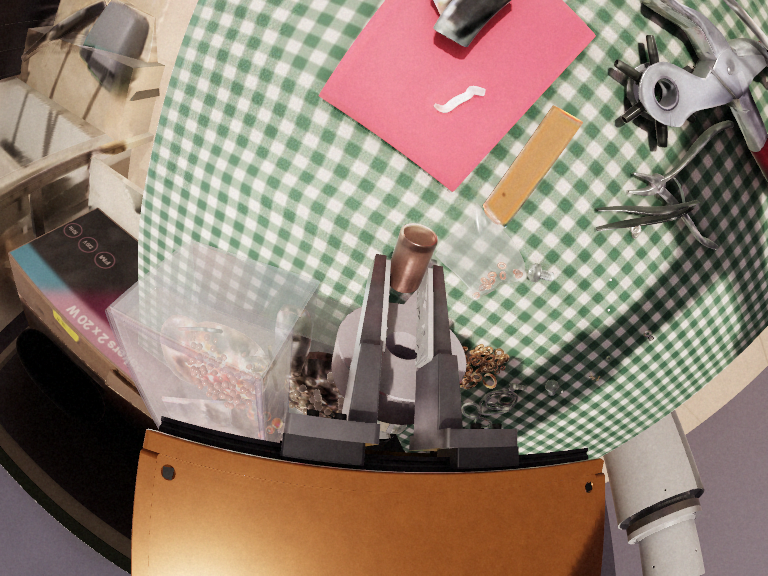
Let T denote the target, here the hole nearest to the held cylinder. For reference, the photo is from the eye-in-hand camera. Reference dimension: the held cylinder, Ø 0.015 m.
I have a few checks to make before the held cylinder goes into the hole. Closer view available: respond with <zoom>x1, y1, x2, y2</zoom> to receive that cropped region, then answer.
<zoom>270, 170, 480, 380</zoom>
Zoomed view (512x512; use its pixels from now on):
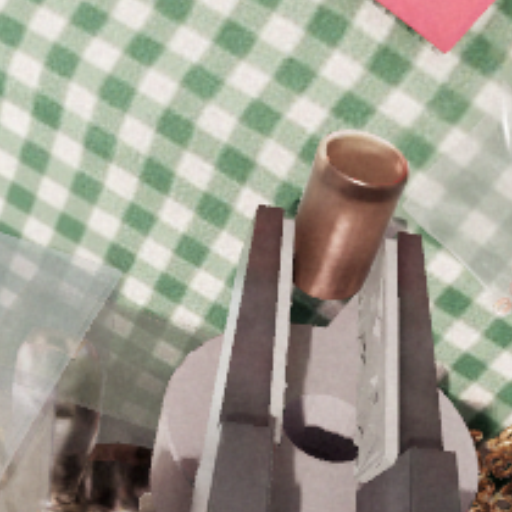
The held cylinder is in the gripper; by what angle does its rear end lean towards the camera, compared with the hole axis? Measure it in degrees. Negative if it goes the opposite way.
9
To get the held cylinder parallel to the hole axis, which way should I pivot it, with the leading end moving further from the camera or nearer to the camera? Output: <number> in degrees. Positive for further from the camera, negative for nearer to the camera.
-9
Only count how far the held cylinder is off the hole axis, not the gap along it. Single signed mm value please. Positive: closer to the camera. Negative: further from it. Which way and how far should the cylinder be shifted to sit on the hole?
5
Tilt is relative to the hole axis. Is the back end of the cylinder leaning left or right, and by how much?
Right, 2°
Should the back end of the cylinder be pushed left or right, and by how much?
Left, 2°
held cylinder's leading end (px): (322, 272)
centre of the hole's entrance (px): (327, 427)
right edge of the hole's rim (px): (371, 442)
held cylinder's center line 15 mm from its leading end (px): (346, 208)
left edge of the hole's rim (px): (283, 410)
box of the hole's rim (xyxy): [281, 394, 372, 462]
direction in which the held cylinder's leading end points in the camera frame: [-0.22, 0.69, 0.69]
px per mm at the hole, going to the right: 5.2
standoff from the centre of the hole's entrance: 30 mm
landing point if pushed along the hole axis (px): (282, 393)
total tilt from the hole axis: 9 degrees
